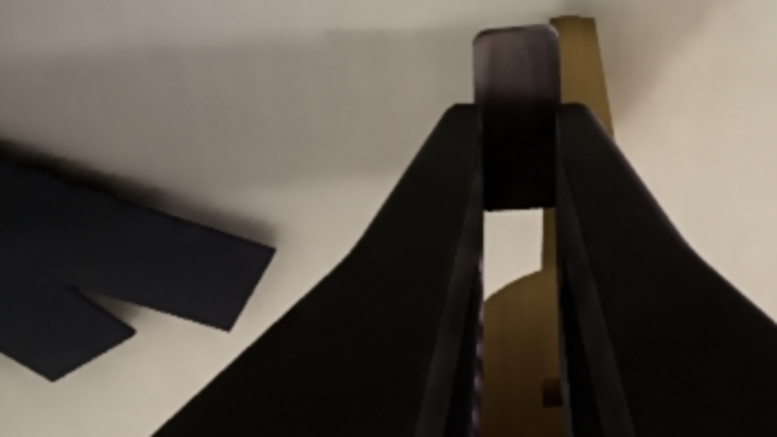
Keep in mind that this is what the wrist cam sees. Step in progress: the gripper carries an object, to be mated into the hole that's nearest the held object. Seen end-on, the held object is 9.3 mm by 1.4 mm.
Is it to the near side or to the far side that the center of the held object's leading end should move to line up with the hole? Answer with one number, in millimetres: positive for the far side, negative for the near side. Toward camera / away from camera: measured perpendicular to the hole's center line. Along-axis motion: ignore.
-13.2

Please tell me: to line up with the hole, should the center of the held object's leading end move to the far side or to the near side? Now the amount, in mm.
near side, 13.2 mm

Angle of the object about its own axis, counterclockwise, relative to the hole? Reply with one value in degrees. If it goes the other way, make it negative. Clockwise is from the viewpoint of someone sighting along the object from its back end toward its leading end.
2

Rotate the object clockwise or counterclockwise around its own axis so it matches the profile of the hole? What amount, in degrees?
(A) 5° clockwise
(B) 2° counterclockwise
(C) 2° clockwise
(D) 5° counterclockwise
C

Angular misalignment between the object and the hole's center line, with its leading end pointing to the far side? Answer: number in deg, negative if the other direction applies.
-16

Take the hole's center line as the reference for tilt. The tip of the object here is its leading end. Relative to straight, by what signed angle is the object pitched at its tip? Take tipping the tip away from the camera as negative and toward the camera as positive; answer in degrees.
+16°
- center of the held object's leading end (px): x=519, y=206
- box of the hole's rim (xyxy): [541, 375, 654, 407]
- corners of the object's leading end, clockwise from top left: x=474, y=205, x=563, y=200, x=564, y=208, x=474, y=212
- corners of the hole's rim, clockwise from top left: x=541, y=378, x=651, y=375, x=654, y=404, x=542, y=407
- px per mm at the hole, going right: 9.8
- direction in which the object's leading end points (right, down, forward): [0.03, 0.93, 0.36]
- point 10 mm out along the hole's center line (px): x=599, y=331
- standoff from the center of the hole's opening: 13.0 mm
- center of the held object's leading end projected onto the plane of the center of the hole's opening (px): x=522, y=285
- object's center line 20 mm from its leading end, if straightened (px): x=513, y=61
